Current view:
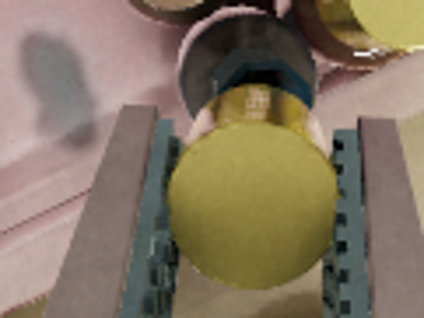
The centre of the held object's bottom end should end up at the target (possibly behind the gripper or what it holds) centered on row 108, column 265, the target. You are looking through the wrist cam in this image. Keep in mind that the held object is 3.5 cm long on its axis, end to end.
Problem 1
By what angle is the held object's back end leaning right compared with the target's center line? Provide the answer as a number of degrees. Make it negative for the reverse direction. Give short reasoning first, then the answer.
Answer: Leading end at (255, 152)
30 mm back along its center line: (253, 197)
If it were straight, that would be at (274, 196)
The difference has a component of 21.4 px left
At about 8.19 px/mm, that's 21.4 / 8.19 = 2.6 mm
Its back end leans asin(2.6 / 30) = 5° that way, so its leading end points right
Answer: -5

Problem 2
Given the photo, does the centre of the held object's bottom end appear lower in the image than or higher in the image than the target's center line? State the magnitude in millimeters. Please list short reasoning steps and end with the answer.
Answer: Leading end at (255, 152), target at (265, 108)
Gap along the axis ≈ 10.6 mm
Pushed straight on, it lands at (250, 140)
Its miss has a component of 32.8 px down in the image
Scale that way ≈ 6.04 px/mm
Offset = 32.8 / 6.04 = 5.4 mm
Answer: lower, 5.4 mm
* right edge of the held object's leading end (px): (324, 152)
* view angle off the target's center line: 9°
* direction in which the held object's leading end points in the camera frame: [0.04, -0.16, 0.99]
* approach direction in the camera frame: [-0.05, -0.15, 0.99]
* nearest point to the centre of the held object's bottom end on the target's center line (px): (271, 117)
